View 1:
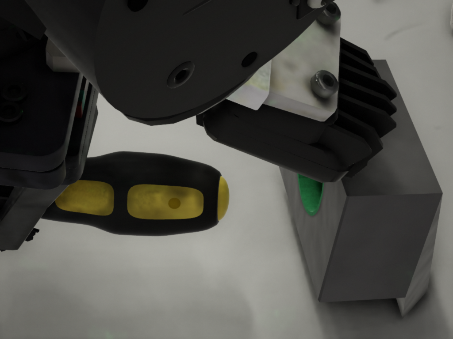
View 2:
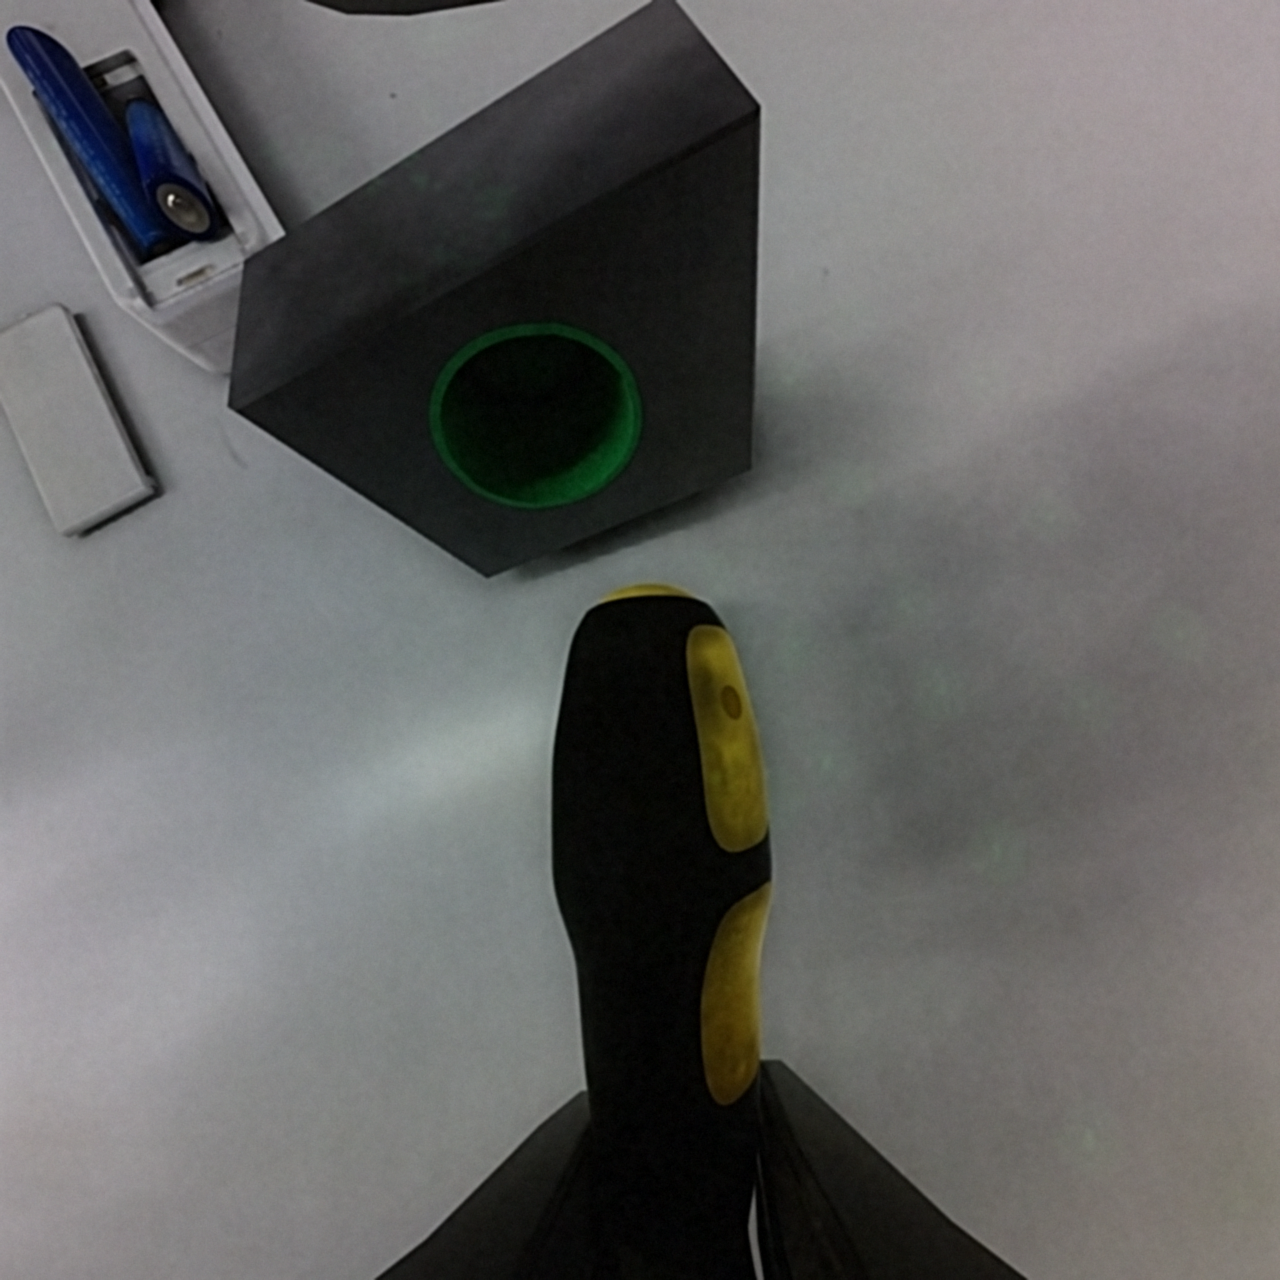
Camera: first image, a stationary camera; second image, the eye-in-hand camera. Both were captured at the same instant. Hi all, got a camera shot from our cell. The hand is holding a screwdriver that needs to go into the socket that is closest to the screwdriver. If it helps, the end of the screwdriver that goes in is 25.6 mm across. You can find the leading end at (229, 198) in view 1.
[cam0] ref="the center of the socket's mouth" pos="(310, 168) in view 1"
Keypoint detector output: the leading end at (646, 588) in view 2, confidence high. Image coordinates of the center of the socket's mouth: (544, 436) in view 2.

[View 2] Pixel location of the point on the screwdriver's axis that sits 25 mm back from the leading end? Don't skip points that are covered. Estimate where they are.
(657, 783)
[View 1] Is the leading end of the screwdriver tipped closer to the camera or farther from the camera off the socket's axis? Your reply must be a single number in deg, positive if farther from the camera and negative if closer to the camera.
-16
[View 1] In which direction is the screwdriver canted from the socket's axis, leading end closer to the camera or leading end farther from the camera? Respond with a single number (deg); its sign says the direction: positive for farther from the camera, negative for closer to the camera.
-16
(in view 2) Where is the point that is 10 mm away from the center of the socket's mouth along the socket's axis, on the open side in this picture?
(557, 489)
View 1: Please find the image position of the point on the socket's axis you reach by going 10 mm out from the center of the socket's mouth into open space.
(279, 169)
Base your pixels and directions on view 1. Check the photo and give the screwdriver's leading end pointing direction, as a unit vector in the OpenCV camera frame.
[1.00, 0.05, -0.08]
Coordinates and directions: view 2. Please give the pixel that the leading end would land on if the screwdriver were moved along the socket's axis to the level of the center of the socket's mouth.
(600, 441)
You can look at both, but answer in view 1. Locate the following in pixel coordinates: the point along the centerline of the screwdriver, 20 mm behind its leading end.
(164, 195)
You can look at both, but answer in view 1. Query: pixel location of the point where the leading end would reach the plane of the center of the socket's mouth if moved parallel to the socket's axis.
(312, 195)
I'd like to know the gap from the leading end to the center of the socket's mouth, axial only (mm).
26
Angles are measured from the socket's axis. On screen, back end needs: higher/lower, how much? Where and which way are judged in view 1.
Lower, 5°
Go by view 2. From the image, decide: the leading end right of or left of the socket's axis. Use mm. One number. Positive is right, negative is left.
+8
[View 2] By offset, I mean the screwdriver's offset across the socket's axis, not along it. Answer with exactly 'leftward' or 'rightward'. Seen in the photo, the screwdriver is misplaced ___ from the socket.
rightward
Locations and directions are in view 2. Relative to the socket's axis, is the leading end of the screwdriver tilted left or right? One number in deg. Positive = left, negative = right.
-13
